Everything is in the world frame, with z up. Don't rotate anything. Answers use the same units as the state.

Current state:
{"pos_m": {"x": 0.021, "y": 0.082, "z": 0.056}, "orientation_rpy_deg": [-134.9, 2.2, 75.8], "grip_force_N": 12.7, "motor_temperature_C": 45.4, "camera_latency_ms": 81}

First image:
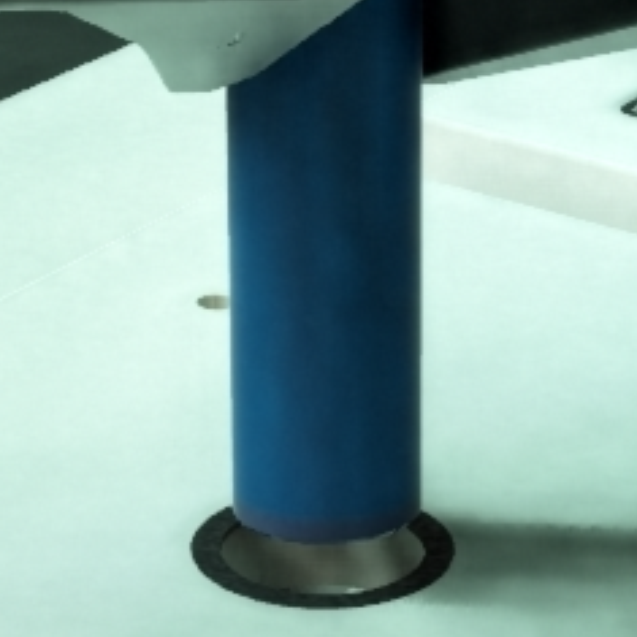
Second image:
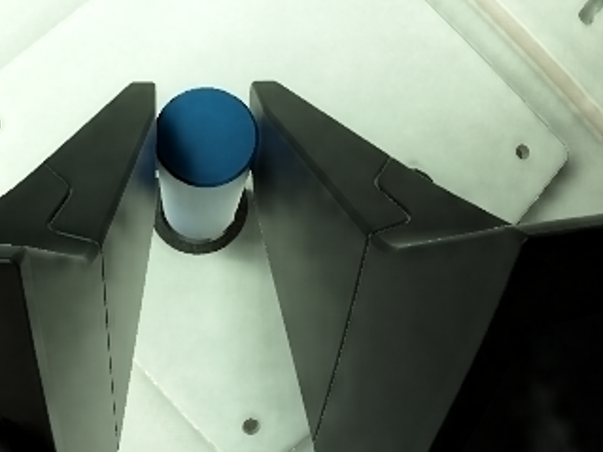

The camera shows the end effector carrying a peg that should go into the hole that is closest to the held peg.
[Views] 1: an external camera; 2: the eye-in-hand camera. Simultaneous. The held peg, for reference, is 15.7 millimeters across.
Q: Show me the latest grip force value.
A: 12.7 N
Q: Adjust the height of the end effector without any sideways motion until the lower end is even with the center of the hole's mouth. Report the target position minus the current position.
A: {"x": 0.000, "y": 0.000, "z": -0.003}
